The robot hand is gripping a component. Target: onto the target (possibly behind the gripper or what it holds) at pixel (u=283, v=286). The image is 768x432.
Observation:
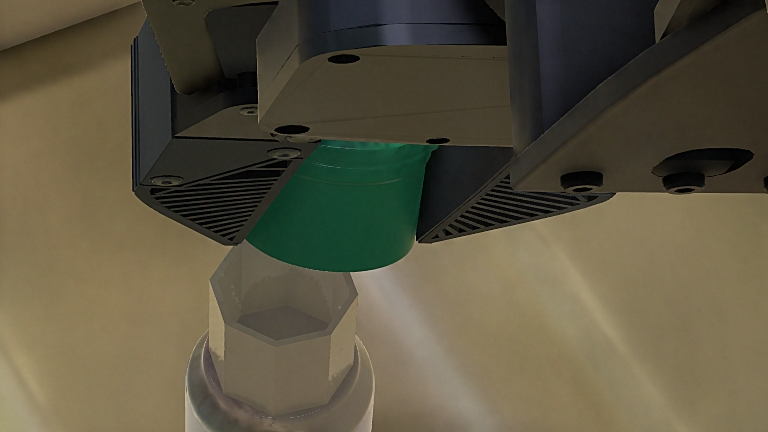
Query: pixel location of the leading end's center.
[325, 229]
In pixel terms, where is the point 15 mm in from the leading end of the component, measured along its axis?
[334, 157]
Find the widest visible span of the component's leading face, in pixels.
181 px
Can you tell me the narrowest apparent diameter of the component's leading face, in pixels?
83 px
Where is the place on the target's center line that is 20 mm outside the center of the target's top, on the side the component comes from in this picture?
[286, 221]
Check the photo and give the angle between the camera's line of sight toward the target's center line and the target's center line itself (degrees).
37 degrees
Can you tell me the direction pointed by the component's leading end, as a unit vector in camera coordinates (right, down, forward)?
[-0.13, 0.88, 0.46]
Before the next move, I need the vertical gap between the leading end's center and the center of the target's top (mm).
15 mm
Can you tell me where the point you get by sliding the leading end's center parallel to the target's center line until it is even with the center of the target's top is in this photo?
[322, 279]
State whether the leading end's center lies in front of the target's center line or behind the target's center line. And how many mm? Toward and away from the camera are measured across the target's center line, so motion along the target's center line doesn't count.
behind, 2 mm
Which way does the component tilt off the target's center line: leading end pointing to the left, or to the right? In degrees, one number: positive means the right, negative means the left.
-4
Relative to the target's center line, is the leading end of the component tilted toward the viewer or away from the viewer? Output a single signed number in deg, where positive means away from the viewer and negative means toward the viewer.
-24
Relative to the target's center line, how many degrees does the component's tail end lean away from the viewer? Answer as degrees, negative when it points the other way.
24
